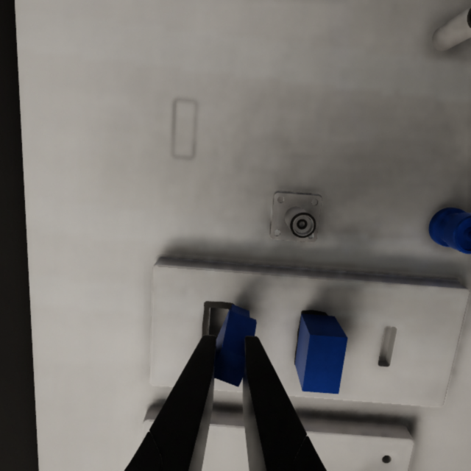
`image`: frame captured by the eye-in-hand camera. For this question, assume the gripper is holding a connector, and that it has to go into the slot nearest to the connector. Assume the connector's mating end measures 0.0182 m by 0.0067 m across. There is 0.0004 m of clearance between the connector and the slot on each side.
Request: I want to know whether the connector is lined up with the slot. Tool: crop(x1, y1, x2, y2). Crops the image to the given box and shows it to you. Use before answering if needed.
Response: crop(160, 250, 290, 380)
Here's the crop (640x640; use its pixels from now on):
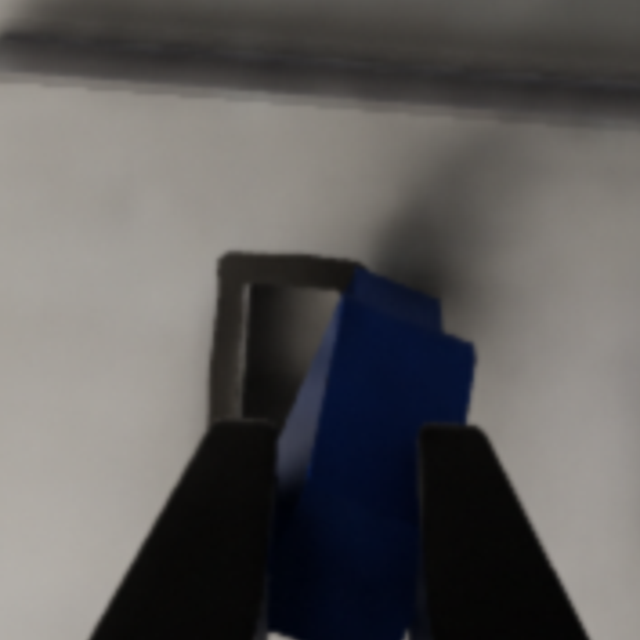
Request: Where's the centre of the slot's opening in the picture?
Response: (283, 404)
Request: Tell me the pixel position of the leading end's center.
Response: (351, 391)
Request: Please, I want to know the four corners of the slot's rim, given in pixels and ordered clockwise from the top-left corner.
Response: (242, 281), (342, 289), (323, 523), (226, 515)
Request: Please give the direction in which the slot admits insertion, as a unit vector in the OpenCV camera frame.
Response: [0.01, -0.22, 0.98]
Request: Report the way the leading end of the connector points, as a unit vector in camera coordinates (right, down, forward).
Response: [0.00, -0.17, 0.99]
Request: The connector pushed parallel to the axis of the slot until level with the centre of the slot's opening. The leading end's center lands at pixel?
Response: (352, 371)
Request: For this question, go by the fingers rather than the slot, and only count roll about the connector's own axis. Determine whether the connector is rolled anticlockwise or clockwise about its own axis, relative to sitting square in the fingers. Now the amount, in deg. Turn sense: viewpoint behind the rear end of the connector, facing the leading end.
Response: 20.0° clockwise
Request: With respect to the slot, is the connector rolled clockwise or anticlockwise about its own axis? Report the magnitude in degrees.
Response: 18.0° clockwise
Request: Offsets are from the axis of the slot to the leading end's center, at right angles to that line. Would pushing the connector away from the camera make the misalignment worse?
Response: No
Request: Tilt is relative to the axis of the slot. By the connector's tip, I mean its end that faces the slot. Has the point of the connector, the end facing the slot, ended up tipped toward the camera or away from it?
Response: Away from it
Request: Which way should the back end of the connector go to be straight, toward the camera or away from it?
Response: Away from the camera, by 2.6°.
